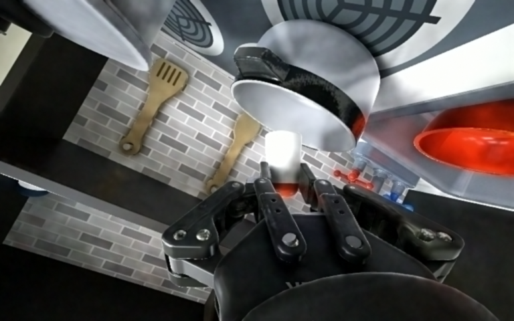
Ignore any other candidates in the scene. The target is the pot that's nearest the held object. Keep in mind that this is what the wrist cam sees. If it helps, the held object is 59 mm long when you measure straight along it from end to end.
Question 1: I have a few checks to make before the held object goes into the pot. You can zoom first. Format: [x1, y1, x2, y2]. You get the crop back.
[190, 0, 430, 240]
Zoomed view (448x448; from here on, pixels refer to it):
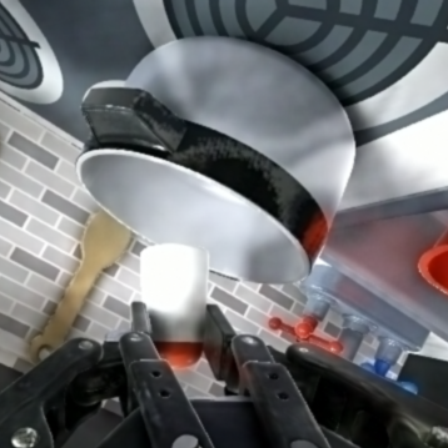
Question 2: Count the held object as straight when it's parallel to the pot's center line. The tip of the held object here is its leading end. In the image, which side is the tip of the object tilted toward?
Left
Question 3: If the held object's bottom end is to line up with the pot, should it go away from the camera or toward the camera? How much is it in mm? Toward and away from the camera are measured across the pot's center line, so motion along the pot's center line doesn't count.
away, 1.3 mm
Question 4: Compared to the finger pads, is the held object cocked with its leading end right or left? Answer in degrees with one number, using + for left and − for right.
0
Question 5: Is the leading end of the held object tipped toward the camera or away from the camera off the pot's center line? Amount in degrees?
away, 3°
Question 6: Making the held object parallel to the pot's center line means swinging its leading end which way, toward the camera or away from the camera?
toward
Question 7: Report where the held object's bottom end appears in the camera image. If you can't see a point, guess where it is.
[174, 251]
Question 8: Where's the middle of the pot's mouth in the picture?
[183, 229]
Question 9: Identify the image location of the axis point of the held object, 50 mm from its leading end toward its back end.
[173, 350]
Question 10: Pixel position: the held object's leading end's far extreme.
[170, 259]
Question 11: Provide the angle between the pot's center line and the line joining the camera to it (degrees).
73°
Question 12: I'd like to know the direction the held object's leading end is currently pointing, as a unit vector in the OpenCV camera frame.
[0.03, -0.99, 0.11]
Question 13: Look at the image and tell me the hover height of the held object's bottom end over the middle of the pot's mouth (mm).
12.6 mm
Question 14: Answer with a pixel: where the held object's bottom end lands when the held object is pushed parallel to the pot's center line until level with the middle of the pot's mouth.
[185, 229]
